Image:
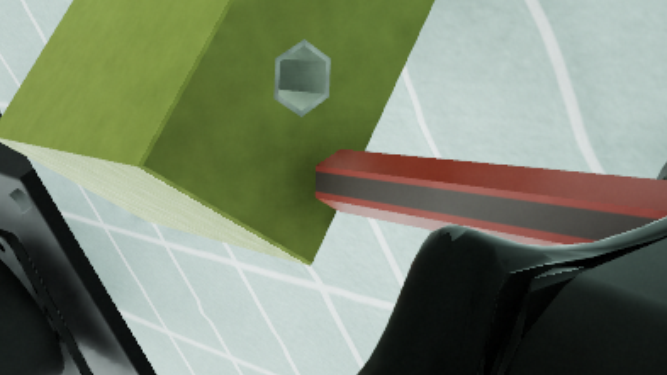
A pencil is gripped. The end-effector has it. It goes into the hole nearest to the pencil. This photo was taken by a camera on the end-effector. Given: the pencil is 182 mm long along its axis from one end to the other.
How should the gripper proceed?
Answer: Tilt the pencil's back end 12° farther from the camera, pivoting on its leading end. Shift the pencil 12.5 mm up in the image and 3.1 mm closer to the camera. Then slide it straight in.
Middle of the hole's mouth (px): (302, 78)
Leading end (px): (340, 180)
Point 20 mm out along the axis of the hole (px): (401, 85)
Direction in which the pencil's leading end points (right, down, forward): [-0.54, 0.08, 0.84]
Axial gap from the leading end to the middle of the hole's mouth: 7.0 mm
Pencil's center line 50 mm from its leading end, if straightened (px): (658, 237)
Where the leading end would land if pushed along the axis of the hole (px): (308, 174)
